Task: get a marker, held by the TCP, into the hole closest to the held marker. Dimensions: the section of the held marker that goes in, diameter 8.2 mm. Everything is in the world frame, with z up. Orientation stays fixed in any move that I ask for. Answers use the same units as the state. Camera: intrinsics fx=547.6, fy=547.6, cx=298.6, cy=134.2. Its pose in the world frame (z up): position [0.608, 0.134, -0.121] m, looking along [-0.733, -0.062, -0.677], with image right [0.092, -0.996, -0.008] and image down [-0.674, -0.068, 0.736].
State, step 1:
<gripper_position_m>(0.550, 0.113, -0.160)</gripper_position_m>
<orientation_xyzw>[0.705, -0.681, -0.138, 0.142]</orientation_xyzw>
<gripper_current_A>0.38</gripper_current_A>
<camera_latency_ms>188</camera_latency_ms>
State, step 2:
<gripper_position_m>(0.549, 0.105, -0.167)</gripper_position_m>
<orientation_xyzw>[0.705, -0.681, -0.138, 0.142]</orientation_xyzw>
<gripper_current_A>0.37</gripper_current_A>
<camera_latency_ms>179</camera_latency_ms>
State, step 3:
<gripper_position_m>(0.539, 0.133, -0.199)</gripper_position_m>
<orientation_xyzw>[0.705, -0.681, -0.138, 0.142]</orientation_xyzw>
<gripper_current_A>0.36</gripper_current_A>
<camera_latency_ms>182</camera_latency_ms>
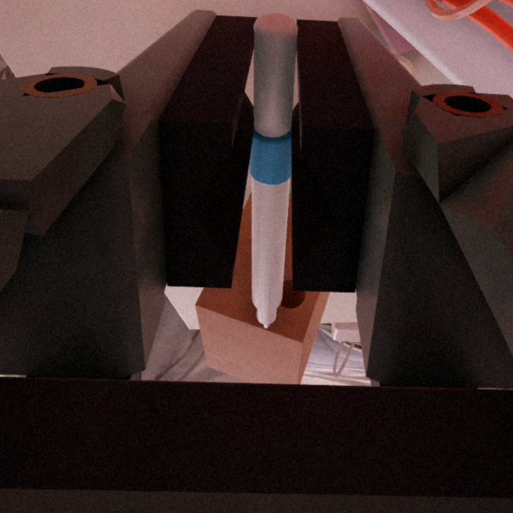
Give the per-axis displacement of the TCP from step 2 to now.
(-0.010, 0.028, -0.032)
